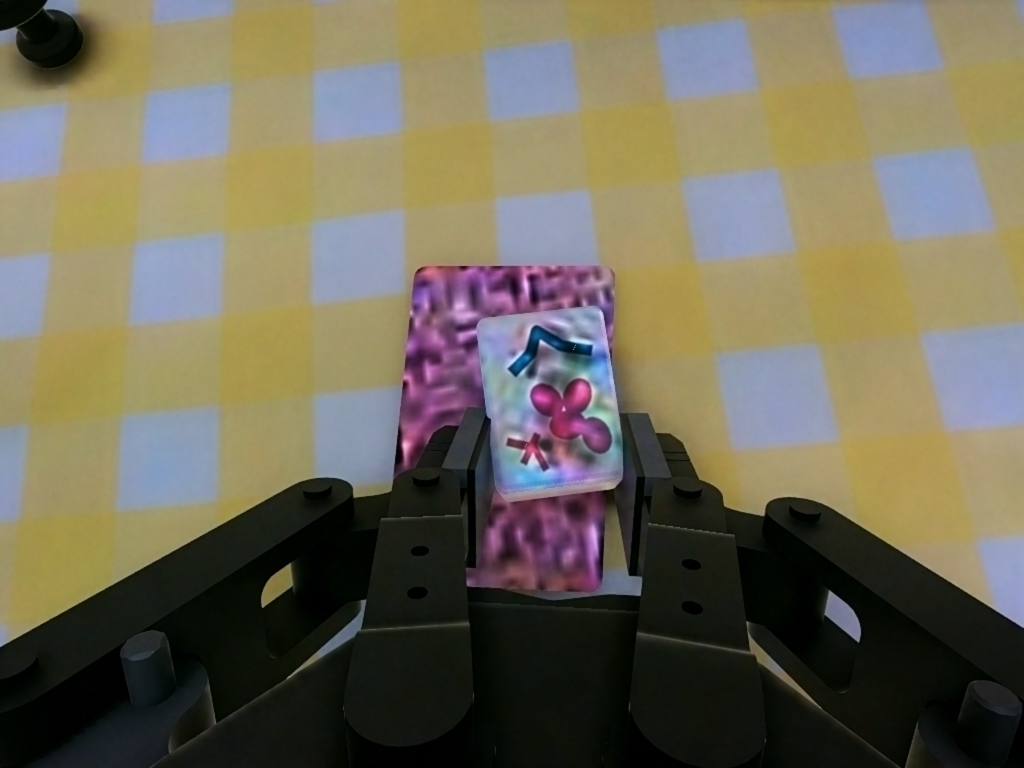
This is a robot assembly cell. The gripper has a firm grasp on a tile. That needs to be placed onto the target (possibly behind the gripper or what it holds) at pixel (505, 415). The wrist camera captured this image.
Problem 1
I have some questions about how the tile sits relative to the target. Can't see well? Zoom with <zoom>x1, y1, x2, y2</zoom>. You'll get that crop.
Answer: <zoom>270, 120, 880, 730</zoom>
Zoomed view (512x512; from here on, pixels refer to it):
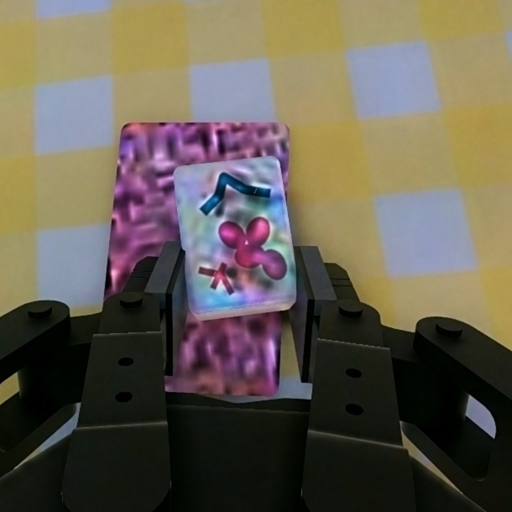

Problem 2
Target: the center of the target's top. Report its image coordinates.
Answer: (197, 248)

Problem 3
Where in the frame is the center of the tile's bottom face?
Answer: (234, 247)

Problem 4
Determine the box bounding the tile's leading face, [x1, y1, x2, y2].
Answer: [179, 177, 293, 321]

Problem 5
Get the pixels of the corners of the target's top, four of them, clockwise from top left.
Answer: (121, 118), (290, 122), (285, 399), (93, 387)

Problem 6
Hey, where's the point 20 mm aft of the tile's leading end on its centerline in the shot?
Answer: (234, 231)

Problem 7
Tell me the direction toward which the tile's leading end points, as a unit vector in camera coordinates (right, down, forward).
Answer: [0.06, 0.27, 0.96]

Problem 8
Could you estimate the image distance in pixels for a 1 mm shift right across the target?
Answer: 3.1

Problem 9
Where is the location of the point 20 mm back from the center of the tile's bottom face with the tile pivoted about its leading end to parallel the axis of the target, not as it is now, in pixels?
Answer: (233, 231)

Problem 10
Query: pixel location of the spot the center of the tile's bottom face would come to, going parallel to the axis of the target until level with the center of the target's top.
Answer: (234, 249)

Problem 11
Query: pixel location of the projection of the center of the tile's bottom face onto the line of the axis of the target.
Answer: (196, 245)

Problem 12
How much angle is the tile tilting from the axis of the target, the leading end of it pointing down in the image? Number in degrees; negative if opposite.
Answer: 0

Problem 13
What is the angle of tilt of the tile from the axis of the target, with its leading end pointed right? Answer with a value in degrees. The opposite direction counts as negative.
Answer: 0

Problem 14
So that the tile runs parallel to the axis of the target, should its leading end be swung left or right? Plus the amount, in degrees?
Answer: 0°

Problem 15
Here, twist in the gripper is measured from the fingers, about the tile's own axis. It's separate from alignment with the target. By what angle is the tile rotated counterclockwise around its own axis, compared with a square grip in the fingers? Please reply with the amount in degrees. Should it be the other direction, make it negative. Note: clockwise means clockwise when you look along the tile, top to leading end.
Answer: 9

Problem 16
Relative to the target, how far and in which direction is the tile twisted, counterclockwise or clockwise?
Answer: It's twisted 9° counterclockwise.

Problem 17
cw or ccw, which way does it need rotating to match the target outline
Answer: cw

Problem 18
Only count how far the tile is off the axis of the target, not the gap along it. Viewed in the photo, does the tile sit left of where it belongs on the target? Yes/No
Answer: No

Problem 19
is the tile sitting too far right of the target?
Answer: yes
